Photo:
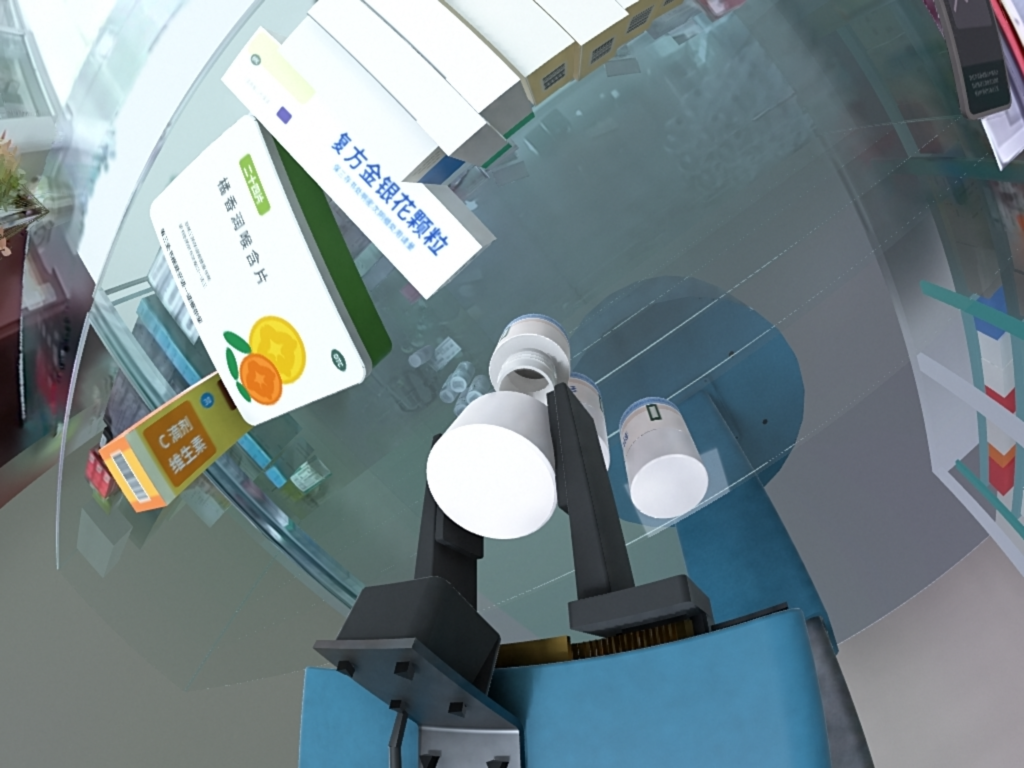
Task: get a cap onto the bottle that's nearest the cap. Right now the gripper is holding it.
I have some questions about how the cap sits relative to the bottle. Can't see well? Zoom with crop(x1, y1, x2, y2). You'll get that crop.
crop(370, 350, 600, 580)
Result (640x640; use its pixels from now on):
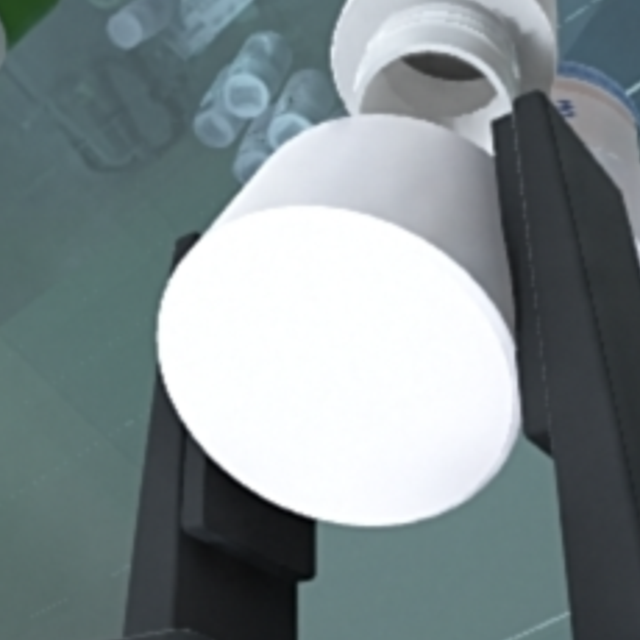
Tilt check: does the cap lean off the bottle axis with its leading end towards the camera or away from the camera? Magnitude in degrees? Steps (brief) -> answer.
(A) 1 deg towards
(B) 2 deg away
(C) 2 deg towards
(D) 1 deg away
If it were straight, the cap would be seen about 33° from end-on
It's seen about 32° from end-on
Its tail end leans 33 - 32 = 1° towards the camera, so its leading end points away from the camera
So: D
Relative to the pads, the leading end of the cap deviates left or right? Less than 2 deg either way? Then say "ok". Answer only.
ok
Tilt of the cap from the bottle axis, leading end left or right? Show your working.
Leading end at [393, 266]
20 mm back along its center line: [348, 350]
If it were straight, that would be at [371, 361]
The difference has a component of 24.2 px left
At about 9.16 px/mm, that's 24.2 / 9.16 = 2.6 mm
Its tail end leans asin(2.6 / 20) = 7° that way, so its leading end points right
So: Right
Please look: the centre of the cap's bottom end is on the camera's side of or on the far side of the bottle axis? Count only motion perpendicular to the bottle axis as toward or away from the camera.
Camera's side
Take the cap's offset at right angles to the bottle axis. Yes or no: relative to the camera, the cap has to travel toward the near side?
No
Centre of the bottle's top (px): [431, 118]
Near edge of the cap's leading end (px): [426, 120]
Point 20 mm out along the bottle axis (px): [418, 176]
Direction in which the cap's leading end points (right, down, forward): [0.24, -0.34, 0.91]
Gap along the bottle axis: 50.3 mm
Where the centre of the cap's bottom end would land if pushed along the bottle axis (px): [431, 100]
